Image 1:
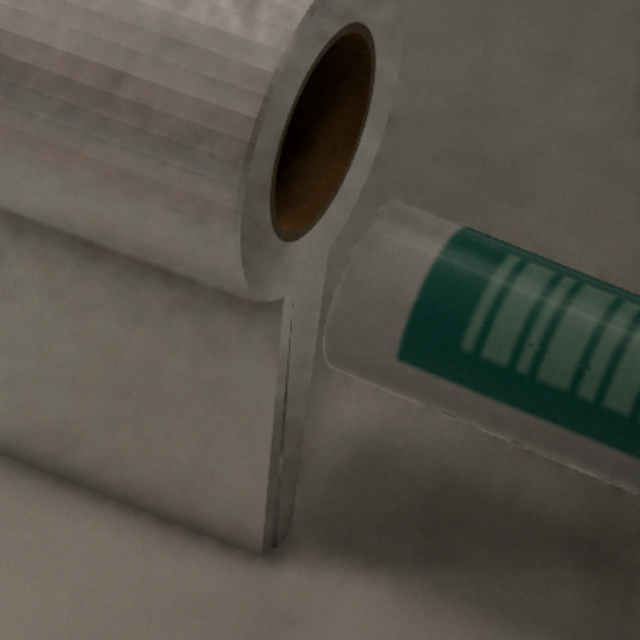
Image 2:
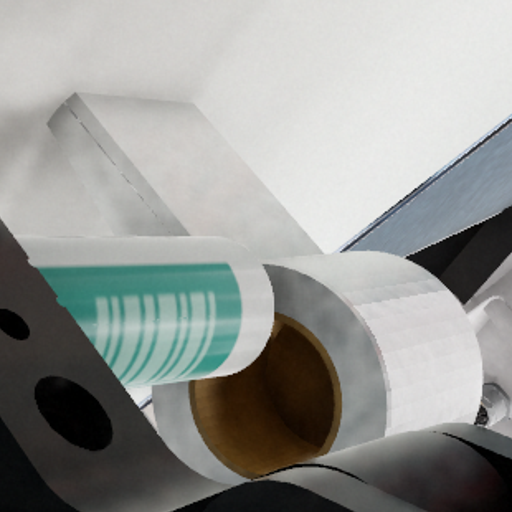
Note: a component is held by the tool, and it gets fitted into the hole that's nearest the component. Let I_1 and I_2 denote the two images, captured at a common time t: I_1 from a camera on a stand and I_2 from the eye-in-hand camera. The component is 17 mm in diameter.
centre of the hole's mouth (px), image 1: (323, 132)
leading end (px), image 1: (361, 282)
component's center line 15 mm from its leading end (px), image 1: (508, 341)
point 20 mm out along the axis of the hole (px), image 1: (517, 201)
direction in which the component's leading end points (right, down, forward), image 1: [-0.86, -0.35, 0.36]
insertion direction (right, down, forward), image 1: [-0.86, -0.31, 0.42]
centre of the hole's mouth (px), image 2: (262, 396)
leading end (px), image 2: (216, 305)
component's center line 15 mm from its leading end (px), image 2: (143, 310)
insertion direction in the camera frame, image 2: [0.57, 0.01, 0.82]
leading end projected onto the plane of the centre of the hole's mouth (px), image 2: (247, 301)
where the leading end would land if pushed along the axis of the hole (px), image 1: (285, 254)
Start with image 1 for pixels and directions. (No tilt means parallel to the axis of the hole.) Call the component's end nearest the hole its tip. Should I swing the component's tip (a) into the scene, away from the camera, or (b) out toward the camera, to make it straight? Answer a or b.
a
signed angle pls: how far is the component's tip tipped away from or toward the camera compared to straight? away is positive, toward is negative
-3°
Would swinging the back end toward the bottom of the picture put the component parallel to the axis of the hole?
no
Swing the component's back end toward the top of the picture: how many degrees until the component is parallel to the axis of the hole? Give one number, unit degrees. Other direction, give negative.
2
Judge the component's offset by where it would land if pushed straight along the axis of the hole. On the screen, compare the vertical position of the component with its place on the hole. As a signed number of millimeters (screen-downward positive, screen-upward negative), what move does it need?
-12 mm
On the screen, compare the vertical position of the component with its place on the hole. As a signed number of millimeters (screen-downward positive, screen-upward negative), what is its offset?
+12 mm
